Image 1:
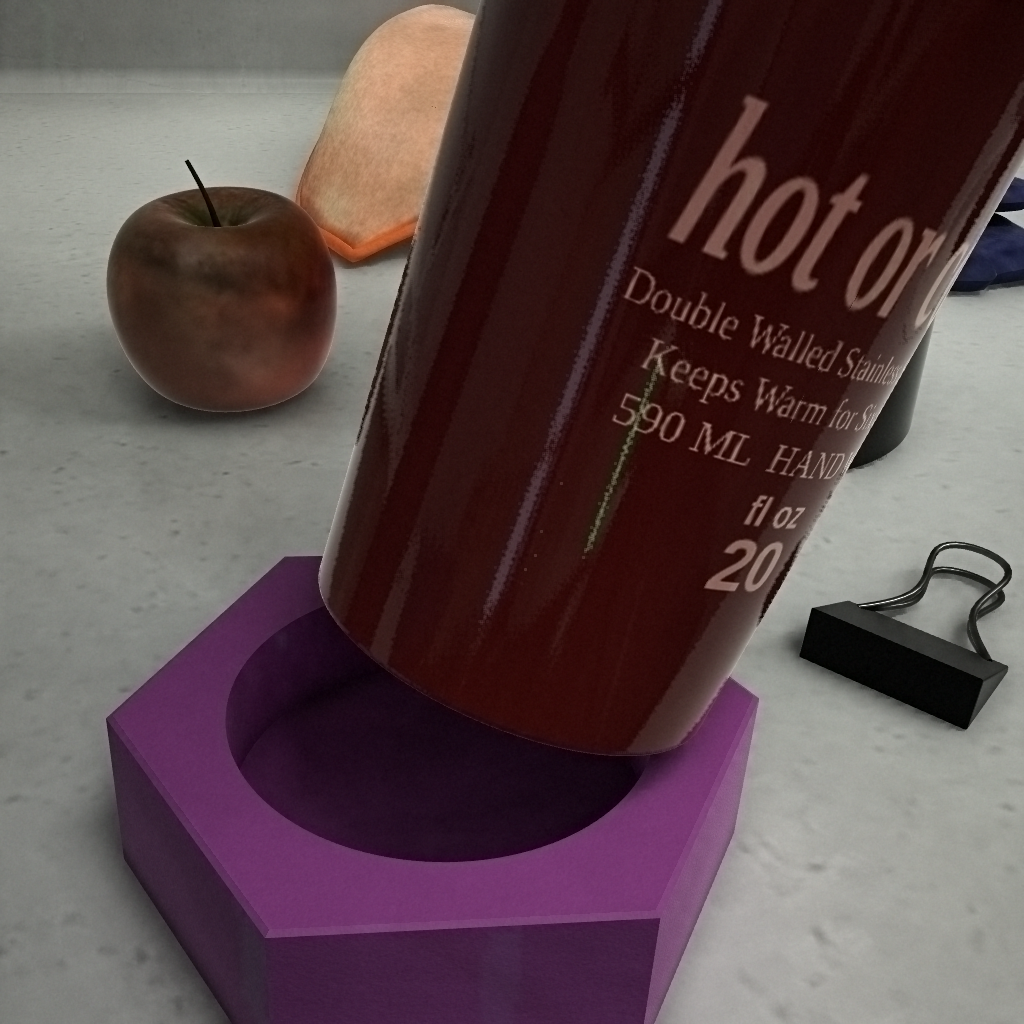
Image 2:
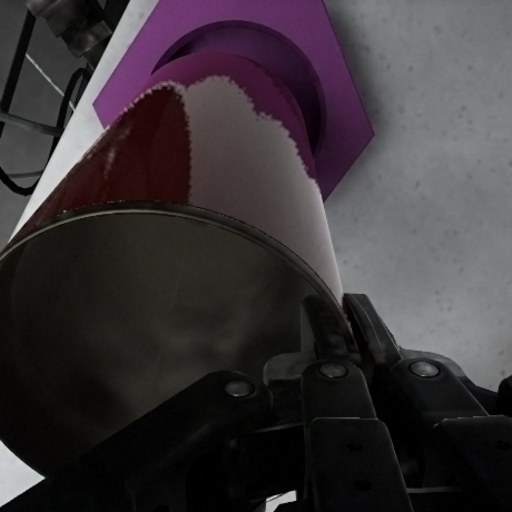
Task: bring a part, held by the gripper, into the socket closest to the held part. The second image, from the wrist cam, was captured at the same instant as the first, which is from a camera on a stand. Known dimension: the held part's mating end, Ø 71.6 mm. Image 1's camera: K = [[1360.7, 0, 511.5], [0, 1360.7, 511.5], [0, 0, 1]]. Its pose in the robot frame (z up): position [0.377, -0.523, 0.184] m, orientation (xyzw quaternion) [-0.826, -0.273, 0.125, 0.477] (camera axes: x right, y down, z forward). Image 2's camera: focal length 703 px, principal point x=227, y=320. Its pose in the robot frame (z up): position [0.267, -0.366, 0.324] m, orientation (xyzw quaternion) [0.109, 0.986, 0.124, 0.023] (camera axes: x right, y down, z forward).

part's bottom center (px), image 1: x=511, y=640
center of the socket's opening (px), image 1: x=442, y=705
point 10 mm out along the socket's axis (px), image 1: x=444, y=659
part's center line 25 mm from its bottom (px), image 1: x=566, y=510
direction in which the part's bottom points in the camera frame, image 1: [-0.36, 0.88, 0.30]
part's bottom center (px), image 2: x=216, y=143
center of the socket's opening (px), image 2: x=233, y=119
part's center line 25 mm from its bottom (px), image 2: x=209, y=170
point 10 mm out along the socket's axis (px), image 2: x=233, y=119
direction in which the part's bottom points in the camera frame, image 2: [0.08, -0.58, 0.81]
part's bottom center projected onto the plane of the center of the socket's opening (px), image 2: x=217, y=143
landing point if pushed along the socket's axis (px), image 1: x=507, y=703
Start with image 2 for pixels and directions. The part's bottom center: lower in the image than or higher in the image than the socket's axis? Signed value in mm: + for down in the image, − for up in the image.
+9
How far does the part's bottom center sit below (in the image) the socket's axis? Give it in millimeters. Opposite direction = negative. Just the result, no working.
+9
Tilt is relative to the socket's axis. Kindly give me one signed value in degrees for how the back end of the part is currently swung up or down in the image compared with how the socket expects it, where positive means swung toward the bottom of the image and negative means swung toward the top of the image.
+21°
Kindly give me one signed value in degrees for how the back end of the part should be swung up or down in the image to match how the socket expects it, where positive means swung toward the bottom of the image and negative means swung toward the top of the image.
-21°
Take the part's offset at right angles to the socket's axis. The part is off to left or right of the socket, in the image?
Left
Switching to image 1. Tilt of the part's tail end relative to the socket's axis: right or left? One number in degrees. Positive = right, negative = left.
+18
